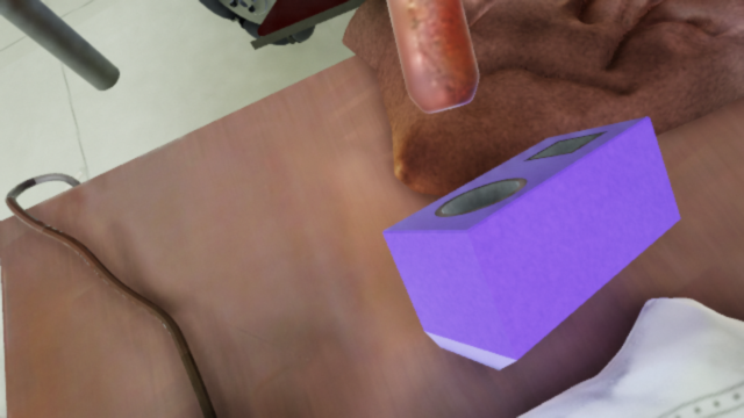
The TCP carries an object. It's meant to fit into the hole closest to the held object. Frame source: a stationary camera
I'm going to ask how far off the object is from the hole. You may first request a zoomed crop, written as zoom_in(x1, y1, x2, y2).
zoom_in(330, 0, 620, 290)
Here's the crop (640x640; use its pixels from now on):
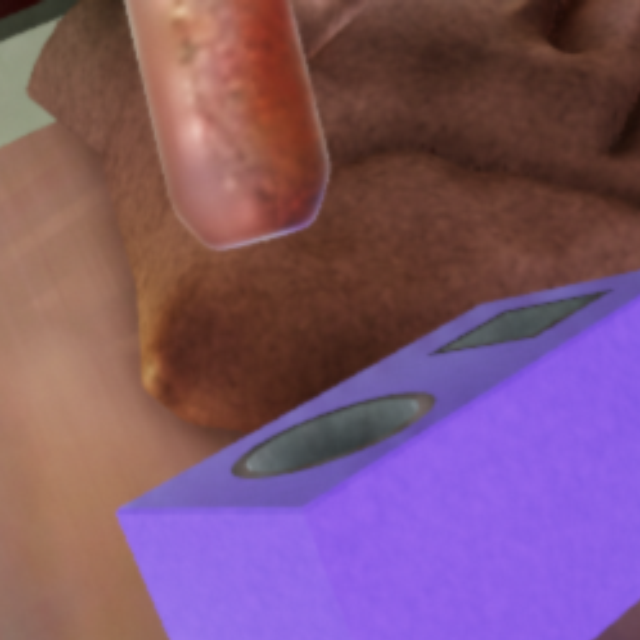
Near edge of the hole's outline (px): x=338, y=454
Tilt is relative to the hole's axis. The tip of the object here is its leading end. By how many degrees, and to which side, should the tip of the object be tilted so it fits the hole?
7.7° to the right
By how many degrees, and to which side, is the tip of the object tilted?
7.7° to the left
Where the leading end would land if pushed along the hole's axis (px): x=336, y=434
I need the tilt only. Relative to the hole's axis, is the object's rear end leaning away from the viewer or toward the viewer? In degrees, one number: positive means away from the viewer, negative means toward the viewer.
+5.5
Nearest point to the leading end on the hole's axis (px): x=256, y=241
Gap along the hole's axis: 24.5 mm
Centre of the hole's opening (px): x=330, y=434
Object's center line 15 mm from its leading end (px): x=232, y=108
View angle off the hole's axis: 76.9 deg
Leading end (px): x=262, y=239
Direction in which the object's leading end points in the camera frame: [0.24, 0.96, 0.10]
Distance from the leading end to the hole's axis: 1.6 mm
